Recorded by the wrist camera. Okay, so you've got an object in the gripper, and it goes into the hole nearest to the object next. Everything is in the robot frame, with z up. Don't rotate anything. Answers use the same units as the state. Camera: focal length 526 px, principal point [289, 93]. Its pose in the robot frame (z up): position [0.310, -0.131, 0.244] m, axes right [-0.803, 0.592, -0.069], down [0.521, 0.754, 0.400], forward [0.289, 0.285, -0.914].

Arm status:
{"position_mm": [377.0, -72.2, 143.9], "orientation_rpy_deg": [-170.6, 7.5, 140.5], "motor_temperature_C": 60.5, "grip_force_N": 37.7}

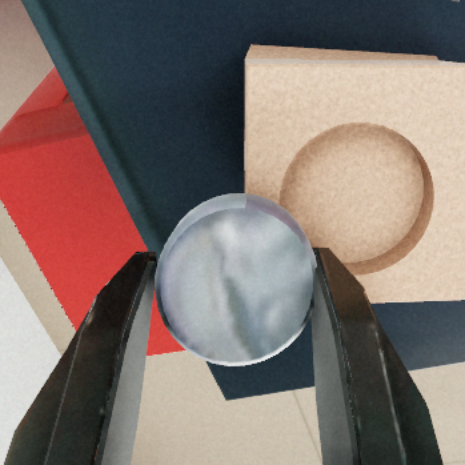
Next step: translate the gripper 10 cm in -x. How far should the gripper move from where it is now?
[-100.0, 0.0, 0.0]
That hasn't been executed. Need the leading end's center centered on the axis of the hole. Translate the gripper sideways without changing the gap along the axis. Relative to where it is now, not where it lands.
[-32.0, 7.0, -9.4]
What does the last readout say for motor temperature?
60.5 C
